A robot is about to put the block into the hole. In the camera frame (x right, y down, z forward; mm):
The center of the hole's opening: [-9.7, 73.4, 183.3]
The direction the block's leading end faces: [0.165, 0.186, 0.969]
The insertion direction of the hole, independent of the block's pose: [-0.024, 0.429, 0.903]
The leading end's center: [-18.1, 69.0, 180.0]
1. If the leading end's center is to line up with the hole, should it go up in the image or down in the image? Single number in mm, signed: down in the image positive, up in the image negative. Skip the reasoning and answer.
2.5
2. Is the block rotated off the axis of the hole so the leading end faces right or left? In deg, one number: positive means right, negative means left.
11
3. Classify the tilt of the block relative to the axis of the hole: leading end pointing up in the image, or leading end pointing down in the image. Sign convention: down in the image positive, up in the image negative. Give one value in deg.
-14
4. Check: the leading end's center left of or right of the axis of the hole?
left
